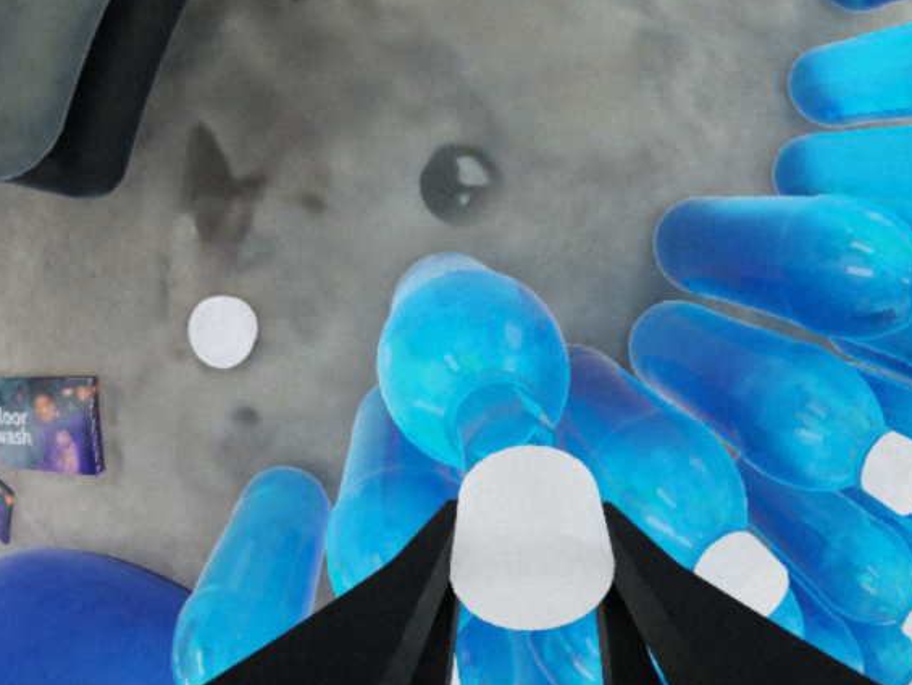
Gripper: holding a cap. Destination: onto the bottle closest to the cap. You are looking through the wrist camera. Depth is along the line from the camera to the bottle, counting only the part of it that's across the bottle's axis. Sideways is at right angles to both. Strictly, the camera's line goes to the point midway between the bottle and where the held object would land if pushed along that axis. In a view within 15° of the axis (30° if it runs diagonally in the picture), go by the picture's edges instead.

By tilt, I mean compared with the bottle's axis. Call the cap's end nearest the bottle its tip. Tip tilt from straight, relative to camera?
4.5° toward the camera.
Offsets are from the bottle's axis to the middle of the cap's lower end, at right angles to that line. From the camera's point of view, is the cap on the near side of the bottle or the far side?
The far side.
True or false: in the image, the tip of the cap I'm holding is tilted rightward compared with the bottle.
True
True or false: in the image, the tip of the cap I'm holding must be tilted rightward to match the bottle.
False
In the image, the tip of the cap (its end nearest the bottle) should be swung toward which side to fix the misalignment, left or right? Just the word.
left
